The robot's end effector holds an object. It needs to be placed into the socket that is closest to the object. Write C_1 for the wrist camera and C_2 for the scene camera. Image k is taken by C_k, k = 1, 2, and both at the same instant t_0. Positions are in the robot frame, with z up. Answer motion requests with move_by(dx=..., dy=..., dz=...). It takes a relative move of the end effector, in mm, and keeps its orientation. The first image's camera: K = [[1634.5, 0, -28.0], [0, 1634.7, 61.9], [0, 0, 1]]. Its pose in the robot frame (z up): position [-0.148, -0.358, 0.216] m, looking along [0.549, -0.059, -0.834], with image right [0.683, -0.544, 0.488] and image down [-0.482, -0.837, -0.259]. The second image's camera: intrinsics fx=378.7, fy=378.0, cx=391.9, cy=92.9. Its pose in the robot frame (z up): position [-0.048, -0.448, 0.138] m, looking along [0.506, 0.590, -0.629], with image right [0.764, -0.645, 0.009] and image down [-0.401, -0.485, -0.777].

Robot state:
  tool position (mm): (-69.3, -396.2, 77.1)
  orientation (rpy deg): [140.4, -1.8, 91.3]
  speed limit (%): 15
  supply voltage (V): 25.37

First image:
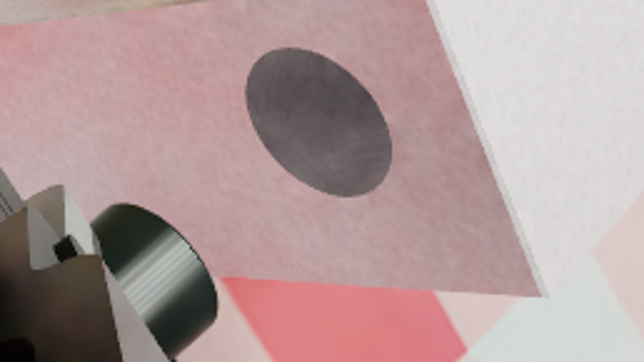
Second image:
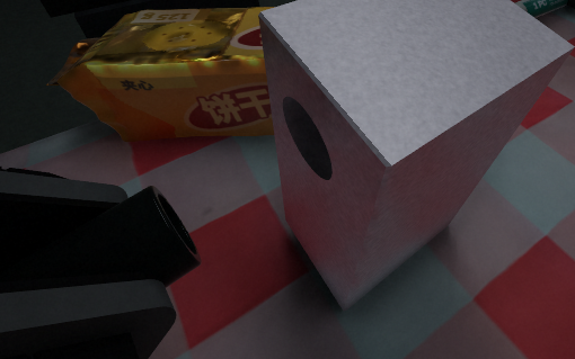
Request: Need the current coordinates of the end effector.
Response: (-69.3, -396.2, 77.1)
